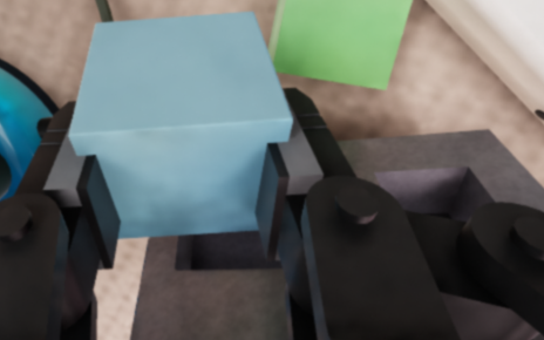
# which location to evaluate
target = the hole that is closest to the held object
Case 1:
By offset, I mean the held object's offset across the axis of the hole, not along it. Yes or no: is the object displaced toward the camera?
Yes

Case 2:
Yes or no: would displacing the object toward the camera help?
No

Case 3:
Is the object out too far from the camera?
No

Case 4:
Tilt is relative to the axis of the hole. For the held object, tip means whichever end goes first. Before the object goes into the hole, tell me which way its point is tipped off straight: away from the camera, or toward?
Away

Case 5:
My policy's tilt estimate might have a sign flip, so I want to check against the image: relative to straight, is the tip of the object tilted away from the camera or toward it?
The tip is tilted away from the camera.

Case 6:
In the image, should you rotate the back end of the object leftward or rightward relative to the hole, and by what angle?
Leftward, 7°

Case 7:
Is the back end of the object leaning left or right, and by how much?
Right, 7°

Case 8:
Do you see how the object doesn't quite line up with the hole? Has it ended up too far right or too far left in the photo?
It's ended up too far left.

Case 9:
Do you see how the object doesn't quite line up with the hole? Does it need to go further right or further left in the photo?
It needs to go further right.

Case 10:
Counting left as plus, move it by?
-12.9 mm

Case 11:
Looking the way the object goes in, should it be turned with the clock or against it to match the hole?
With it

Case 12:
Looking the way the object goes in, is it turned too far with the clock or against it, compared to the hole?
Against it
